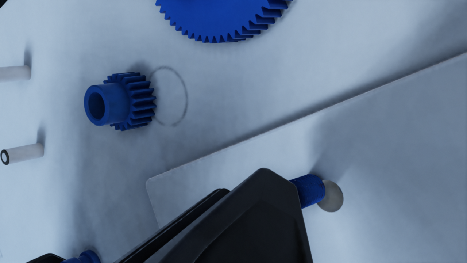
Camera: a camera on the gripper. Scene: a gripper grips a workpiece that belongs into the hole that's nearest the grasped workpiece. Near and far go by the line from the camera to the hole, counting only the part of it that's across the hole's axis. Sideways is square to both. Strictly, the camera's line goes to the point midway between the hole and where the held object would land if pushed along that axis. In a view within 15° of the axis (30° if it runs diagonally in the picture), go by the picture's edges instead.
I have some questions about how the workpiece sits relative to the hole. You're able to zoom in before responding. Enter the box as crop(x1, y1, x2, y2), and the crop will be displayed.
crop(260, 140, 360, 240)
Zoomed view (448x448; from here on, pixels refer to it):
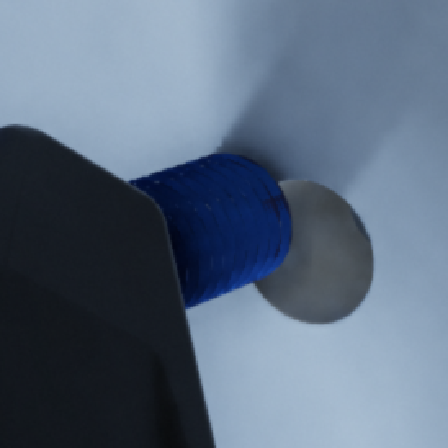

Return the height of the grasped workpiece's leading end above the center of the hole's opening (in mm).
2 mm

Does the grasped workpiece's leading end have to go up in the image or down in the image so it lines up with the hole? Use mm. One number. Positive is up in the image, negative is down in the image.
-4

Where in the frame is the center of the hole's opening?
[305, 252]

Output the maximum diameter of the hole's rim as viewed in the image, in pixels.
148 px

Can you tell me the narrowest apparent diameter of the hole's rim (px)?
120 px

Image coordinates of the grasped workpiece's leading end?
[236, 216]

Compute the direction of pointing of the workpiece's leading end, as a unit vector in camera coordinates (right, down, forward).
[0.65, -0.11, 0.75]

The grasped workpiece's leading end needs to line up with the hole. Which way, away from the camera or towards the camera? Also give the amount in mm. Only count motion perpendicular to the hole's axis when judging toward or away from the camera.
towards, 2 mm

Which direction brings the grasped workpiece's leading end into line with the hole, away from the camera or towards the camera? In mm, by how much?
towards, 2 mm

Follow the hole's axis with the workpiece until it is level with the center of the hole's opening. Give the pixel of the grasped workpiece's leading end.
[251, 209]
